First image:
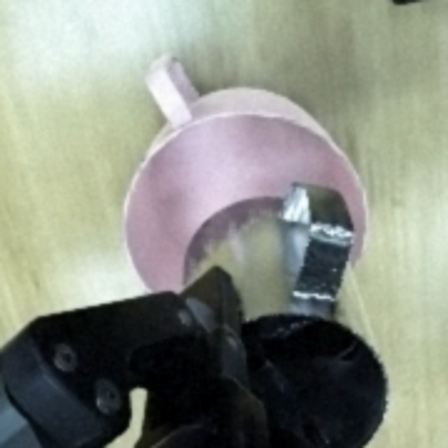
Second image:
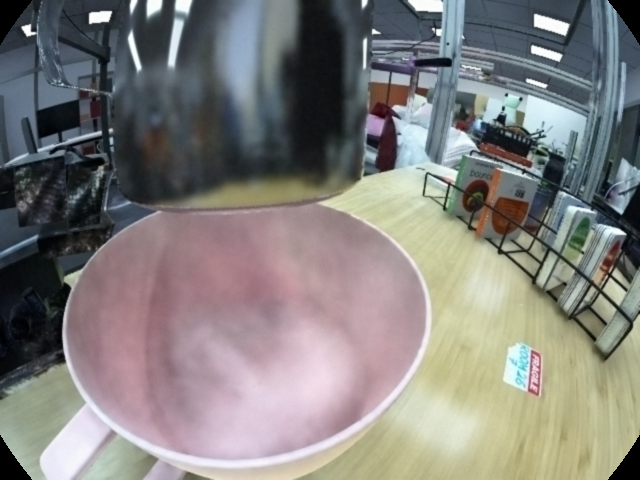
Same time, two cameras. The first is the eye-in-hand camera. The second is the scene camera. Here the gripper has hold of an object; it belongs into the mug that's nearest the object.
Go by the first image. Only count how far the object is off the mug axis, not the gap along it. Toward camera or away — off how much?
6.7 mm away from the camera.
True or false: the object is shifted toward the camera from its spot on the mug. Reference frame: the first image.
False
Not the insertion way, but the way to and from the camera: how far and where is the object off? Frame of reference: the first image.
6.7 mm too far from the camera
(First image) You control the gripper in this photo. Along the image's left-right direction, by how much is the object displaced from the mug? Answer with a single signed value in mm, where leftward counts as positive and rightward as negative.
-7.0 mm
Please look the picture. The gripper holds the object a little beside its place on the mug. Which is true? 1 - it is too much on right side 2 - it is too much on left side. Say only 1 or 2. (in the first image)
1
